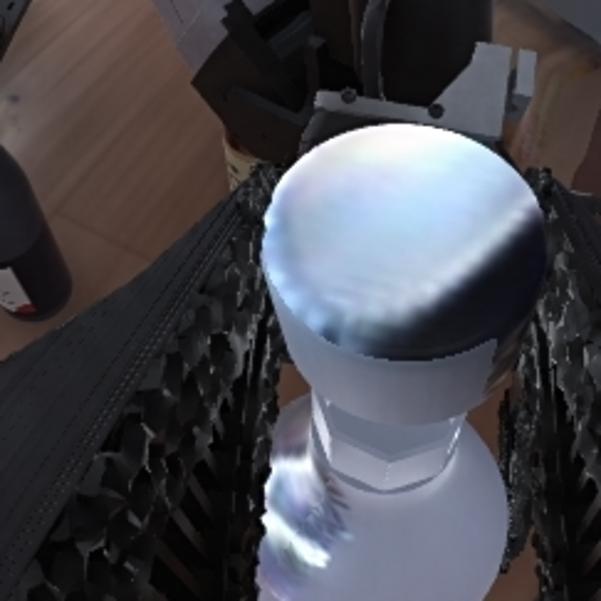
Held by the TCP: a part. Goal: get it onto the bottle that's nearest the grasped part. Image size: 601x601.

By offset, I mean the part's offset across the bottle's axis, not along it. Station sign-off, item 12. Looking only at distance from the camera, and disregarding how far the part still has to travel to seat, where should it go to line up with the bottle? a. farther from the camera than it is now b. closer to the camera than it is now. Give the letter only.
a

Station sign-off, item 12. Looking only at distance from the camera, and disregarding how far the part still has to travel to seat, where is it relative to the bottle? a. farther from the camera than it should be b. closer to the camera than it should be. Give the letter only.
b

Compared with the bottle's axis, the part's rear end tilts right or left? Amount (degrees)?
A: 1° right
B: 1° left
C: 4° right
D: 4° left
D

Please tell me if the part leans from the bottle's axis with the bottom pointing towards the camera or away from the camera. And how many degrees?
away, 2°

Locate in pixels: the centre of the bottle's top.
(391, 386)

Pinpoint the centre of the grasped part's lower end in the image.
(403, 314)

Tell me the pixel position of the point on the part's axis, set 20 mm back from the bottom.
(402, 238)

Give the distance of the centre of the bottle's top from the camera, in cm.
13.8 cm

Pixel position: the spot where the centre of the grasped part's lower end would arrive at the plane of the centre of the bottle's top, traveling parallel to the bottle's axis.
(390, 402)

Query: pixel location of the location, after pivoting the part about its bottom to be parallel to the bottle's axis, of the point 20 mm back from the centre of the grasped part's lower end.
(414, 234)

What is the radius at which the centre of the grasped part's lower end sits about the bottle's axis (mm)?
3 mm
